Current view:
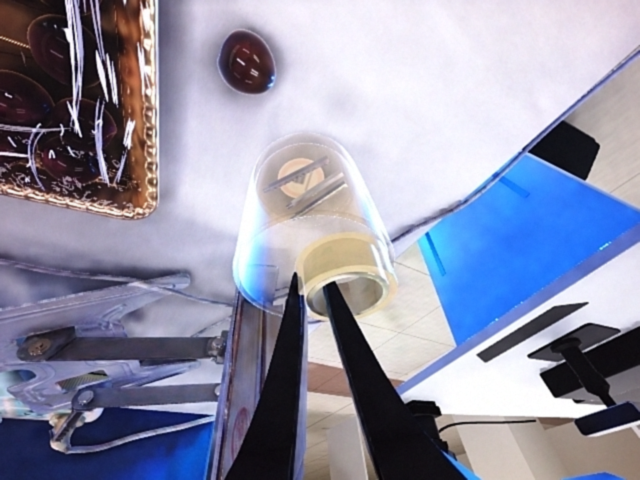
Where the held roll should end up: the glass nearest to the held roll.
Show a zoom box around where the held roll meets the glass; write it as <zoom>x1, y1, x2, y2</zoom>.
<zoom>160, 90, 510, 440</zoom>
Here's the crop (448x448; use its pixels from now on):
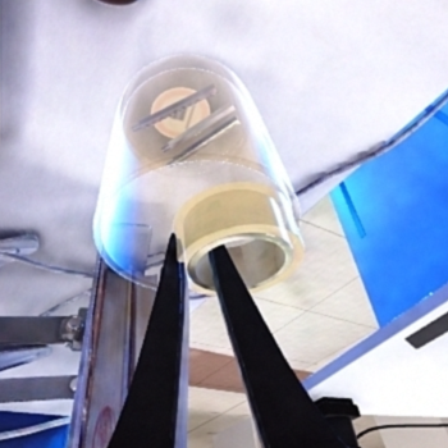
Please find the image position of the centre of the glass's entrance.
[199, 236]
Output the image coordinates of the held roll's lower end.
[231, 223]
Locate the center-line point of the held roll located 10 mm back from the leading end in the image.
[236, 247]
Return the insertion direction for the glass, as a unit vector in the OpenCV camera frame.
[-0.09, -0.68, 0.73]
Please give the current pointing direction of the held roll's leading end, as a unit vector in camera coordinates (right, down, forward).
[-0.12, -0.72, 0.69]
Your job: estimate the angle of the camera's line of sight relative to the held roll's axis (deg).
52
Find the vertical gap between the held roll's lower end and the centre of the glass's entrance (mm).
7
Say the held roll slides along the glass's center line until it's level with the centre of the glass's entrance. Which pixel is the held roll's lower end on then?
[228, 209]
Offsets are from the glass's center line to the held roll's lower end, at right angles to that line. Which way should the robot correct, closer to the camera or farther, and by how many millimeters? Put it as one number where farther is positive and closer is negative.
+13 mm
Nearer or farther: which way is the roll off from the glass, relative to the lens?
Nearer
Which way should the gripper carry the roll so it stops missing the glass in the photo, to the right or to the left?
It should carry it to the left.
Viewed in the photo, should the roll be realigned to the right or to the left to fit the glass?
Left
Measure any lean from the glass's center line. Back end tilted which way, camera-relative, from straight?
Away from the camera.
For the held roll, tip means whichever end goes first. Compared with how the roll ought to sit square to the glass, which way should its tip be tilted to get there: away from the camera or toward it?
Away from the camera
